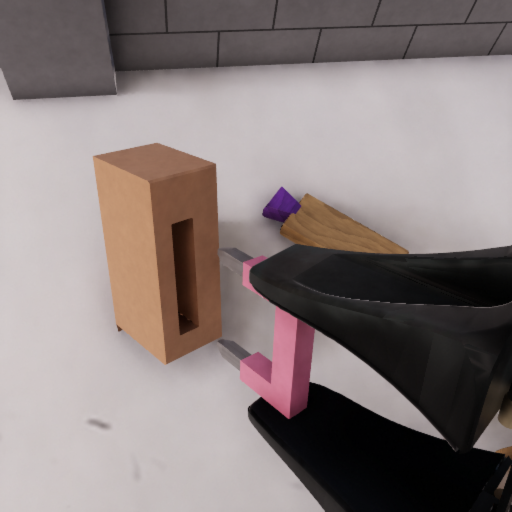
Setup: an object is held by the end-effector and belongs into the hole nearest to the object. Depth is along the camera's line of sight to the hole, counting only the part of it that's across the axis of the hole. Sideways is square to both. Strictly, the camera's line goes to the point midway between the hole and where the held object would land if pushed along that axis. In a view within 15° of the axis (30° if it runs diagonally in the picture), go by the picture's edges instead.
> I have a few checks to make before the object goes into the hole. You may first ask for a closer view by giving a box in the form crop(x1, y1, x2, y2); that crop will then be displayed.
crop(140, 170, 340, 370)
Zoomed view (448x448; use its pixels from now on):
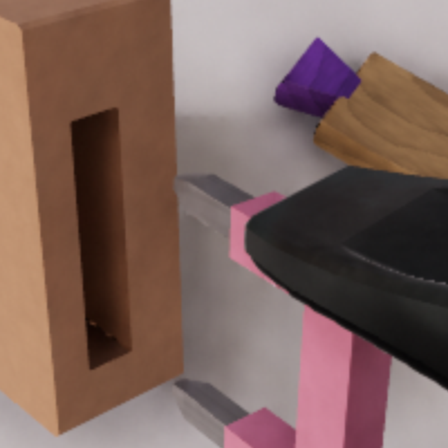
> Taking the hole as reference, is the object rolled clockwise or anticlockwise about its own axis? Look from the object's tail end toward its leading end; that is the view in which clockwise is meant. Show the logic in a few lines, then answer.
Across its leading end, its midline runs from [177, 394] to [179, 171]
Matched to the hole, that would run from [180, 392] to [175, 172]
So it's rolled about 2° clockwise
So: Clockwise
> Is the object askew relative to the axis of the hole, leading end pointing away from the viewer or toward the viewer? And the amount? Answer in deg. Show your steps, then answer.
If it were straight, the object would be seen about 47° from end-on
It's seen about 47° from end-on
Its tail end leans 47 - 47 = 0°
So: 0°
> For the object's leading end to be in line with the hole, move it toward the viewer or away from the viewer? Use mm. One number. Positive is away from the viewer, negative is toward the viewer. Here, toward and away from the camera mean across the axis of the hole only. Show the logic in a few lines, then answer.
Leading end at [178, 288], hole at [103, 244]
Gap along the axis ≈ 16.6 mm
Pushed straight in, it lands at [113, 247]
Its miss has a component of 10.4 px away from the viewer
Scale that way ≈ 4.57 px/mm
Offset = 10.4 / 4.57 = 2.3 mm
So: -2.3
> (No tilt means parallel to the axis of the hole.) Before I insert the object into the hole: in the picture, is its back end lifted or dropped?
Dropped
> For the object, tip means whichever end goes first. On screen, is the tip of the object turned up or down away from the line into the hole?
up
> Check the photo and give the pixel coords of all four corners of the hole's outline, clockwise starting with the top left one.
[70, 121], [118, 106], [132, 351], [89, 371]
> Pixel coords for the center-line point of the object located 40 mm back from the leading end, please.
[366, 417]
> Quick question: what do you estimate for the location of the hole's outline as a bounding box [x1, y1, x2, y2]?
[70, 106, 132, 371]
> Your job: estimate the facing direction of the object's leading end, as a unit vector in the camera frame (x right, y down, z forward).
[-0.65, -0.36, 0.67]
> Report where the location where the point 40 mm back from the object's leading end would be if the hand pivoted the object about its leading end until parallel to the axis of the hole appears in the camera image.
[372, 408]
